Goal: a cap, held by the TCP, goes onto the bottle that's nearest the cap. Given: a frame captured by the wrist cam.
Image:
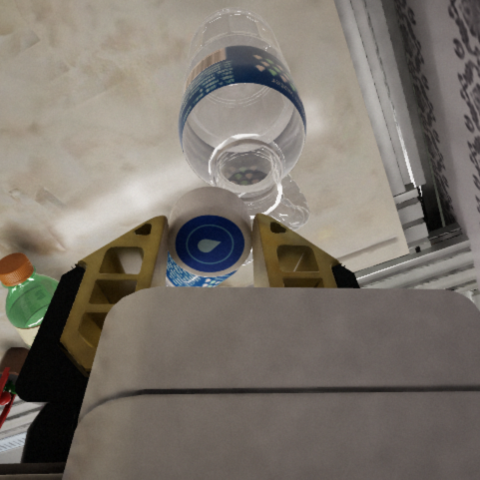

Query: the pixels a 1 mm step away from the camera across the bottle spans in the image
2.0
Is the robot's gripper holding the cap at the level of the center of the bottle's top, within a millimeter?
no
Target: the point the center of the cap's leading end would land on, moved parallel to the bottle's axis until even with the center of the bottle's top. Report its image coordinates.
x=210, y=204
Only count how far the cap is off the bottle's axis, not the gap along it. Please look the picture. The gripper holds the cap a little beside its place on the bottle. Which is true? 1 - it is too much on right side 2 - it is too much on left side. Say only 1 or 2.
2
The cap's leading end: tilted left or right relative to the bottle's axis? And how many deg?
left, 1°
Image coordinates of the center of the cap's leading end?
x=210, y=222
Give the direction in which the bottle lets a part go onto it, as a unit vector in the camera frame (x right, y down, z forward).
[-0.04, -0.65, 0.76]
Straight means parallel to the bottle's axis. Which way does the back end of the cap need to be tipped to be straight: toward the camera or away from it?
The back end needs to be tipped away from the camera.
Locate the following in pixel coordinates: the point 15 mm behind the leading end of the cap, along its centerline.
x=209, y=244
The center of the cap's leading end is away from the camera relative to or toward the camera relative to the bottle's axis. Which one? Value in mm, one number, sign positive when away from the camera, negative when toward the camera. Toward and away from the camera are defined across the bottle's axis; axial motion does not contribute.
3.9
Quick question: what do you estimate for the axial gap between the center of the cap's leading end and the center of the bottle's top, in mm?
11.7 mm
